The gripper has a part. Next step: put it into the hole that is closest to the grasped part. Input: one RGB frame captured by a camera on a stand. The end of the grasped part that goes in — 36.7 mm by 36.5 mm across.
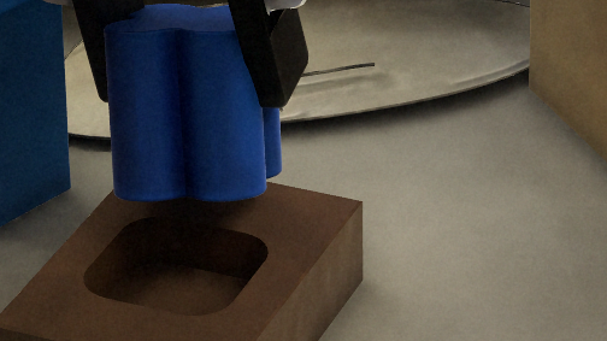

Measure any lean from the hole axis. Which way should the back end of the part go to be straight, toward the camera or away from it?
Toward the camera, by 17°.
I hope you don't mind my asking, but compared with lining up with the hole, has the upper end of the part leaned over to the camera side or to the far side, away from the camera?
Far side
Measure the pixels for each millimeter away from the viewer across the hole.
2.3
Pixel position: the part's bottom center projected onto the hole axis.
(174, 224)
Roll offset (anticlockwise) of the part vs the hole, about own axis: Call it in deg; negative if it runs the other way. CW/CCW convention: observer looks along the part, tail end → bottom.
+12
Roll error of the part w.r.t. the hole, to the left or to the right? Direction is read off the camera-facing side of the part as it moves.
right
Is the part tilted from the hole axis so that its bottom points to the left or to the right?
right
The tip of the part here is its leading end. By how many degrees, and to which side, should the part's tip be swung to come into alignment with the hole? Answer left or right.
2 degrees, left
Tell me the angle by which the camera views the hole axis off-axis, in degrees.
57
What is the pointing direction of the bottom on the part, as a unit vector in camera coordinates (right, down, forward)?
[0.05, 0.97, 0.23]
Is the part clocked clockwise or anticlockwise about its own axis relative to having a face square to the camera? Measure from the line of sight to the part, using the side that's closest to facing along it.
clockwise
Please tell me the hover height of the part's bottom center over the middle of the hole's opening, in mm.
11.2
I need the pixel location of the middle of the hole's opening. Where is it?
(176, 264)
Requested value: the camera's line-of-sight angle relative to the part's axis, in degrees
76
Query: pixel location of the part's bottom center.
(199, 183)
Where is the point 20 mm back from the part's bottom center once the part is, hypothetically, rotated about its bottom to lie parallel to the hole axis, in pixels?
(196, 110)
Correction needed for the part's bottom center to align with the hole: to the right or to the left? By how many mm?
6.1 mm left
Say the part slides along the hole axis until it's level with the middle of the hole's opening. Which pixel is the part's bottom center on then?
(200, 223)
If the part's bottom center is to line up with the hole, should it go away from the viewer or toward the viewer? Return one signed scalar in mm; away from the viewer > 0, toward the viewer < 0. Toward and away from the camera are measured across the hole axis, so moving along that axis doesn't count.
-17.8
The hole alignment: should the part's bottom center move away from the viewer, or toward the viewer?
toward
